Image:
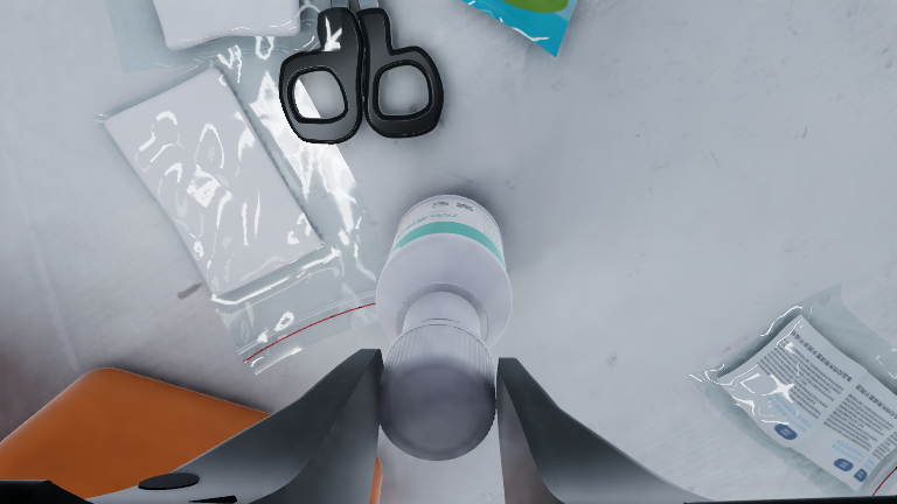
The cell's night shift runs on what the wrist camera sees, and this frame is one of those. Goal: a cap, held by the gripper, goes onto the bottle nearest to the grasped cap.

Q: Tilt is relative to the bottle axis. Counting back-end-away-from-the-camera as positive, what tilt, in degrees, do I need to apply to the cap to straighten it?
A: 4 degrees

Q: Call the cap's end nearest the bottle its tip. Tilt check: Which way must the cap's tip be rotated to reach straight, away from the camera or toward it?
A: The tip must be rotated 4° toward the camera.

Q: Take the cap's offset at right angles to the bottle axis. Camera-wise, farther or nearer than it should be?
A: Nearer
